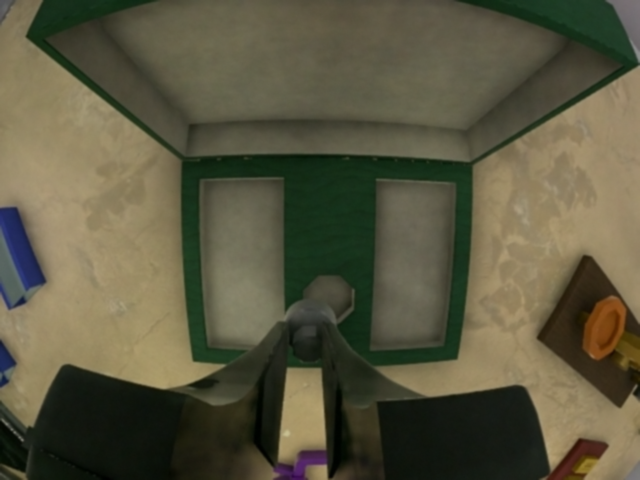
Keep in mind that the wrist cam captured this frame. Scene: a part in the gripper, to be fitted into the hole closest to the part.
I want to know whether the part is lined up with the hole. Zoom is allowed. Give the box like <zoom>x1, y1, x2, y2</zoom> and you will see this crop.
<zoom>230, 240, 380, 390</zoom>
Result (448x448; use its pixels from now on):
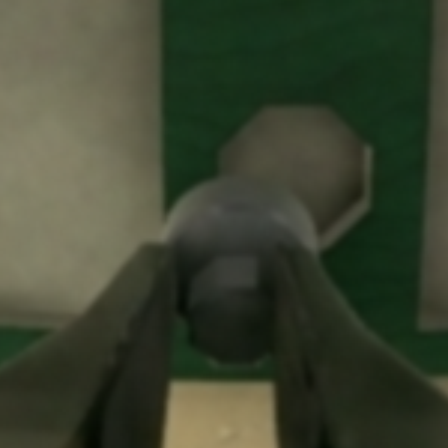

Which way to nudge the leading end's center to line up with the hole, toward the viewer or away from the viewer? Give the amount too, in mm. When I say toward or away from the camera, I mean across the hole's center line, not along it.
toward, 4 mm

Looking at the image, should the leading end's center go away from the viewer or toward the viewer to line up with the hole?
toward

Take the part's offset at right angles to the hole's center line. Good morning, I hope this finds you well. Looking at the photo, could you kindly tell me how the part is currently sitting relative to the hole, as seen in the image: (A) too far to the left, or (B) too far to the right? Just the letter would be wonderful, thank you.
A

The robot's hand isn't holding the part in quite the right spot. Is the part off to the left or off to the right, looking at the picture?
It's off to the left.

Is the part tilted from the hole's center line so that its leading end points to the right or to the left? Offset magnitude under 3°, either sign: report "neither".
neither

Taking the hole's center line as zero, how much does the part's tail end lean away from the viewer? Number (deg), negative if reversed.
7

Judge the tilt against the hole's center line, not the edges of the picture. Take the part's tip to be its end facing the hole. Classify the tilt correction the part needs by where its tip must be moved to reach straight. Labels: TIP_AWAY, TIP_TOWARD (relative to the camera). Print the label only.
TIP_AWAY

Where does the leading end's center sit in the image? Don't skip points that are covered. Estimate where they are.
[239, 242]

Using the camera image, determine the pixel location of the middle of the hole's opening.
[295, 181]

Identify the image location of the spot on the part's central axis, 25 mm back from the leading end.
[236, 320]

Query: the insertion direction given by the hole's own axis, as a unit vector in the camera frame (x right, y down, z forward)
[-0.02, -0.11, 0.99]

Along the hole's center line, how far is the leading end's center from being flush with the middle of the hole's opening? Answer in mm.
21 mm
